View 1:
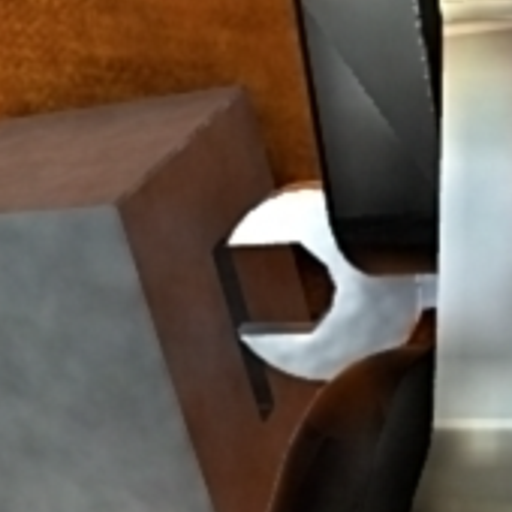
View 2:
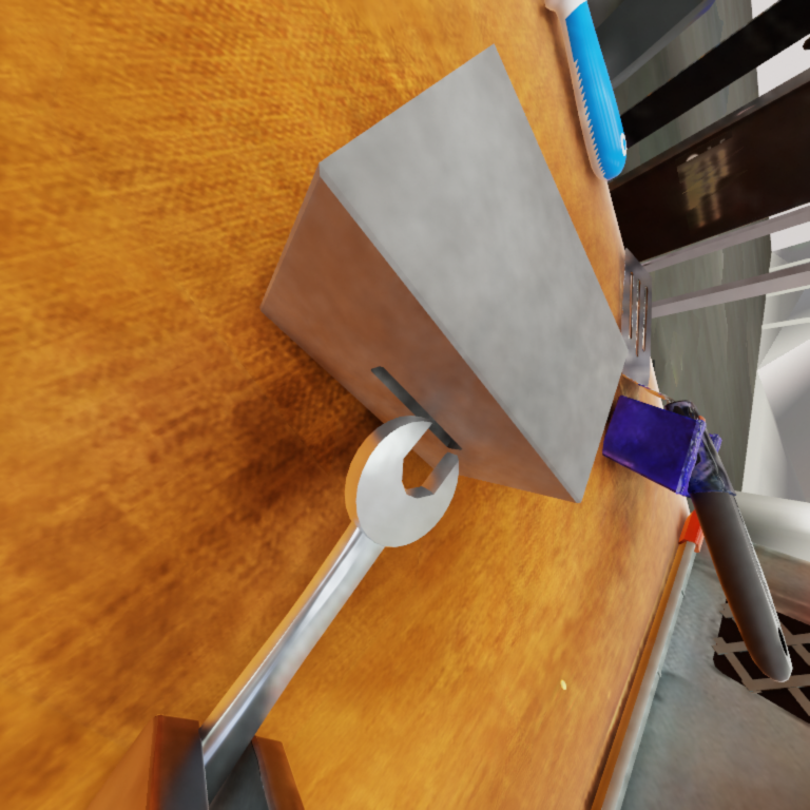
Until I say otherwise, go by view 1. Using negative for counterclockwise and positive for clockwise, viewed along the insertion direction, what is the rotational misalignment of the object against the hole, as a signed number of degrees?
+9°
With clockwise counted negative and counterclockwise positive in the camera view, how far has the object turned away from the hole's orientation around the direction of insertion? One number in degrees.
-9°
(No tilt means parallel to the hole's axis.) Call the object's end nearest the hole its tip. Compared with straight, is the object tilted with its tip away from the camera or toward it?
It's tilted with its tip toward the camera.
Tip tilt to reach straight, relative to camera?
6° away from the camera.
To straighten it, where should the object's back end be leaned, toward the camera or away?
It should be leaned toward the camera.
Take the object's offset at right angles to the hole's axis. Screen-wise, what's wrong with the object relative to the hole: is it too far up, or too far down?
It's too far up on the screen.
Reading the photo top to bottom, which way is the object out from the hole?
Toward the top
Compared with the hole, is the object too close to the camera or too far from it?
Too close
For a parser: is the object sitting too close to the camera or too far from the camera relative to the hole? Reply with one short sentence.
It is too close to the camera.
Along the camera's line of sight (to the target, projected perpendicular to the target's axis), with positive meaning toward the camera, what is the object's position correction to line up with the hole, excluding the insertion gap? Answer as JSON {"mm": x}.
{"mm": -5}
